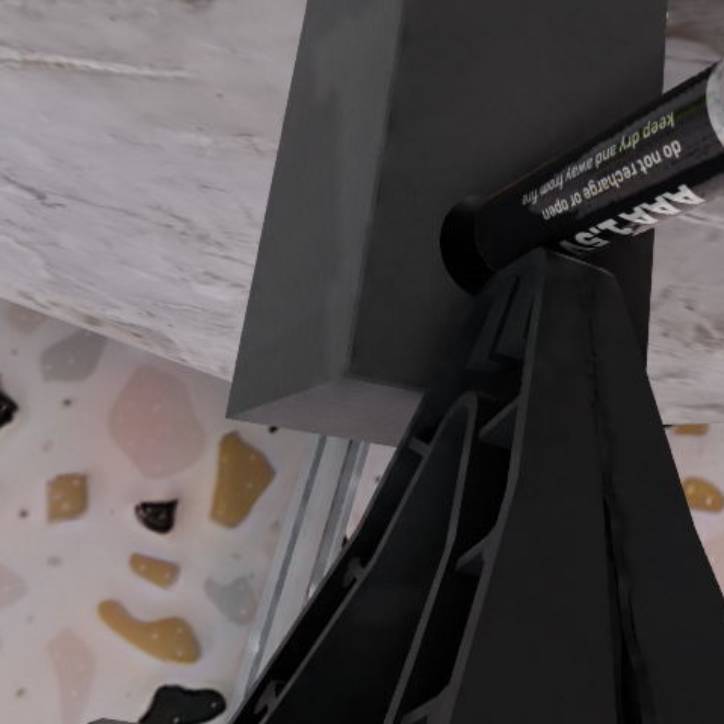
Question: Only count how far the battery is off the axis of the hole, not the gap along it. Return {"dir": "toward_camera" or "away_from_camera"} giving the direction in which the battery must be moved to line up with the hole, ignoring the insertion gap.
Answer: {"dir": "toward_camera"}
